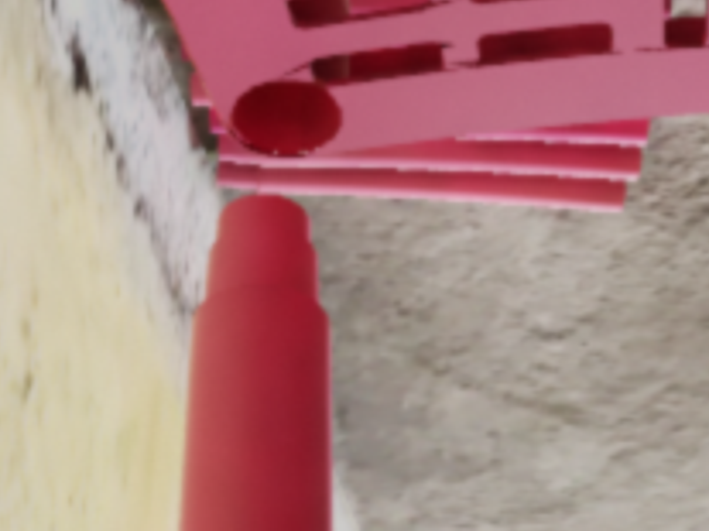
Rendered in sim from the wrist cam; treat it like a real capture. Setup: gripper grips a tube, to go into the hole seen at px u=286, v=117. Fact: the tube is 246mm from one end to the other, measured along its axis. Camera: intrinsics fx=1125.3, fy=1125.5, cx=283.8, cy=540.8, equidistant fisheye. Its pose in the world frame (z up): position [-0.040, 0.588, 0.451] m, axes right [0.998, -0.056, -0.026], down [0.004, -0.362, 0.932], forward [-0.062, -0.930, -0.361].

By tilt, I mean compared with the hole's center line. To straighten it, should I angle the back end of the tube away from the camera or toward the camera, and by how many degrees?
Away from the camera, 5 degrees

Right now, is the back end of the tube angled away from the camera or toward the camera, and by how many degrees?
Toward the camera, 5 degrees

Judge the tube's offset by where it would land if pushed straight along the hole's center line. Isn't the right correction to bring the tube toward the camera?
Yes

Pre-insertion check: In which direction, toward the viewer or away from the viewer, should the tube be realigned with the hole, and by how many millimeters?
Toward the viewer, 9 mm

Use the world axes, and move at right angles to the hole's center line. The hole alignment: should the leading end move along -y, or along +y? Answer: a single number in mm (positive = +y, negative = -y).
9

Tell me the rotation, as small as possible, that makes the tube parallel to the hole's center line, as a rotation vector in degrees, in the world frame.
[5, -1, 0]

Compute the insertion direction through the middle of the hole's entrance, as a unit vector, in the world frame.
[0.00, 0.00, -1.00]

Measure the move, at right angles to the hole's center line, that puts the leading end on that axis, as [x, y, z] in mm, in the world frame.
[4.4, 9.1, 0.0]

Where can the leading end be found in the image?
(263, 225)

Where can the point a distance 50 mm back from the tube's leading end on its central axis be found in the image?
(257, 450)

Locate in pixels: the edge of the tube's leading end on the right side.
(311, 227)

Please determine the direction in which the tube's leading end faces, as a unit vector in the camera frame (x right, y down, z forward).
[0.01, -0.90, 0.44]

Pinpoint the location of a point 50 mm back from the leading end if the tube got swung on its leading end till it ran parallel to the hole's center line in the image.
(253, 463)

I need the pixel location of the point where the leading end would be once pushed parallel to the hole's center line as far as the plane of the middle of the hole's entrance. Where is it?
(267, 148)
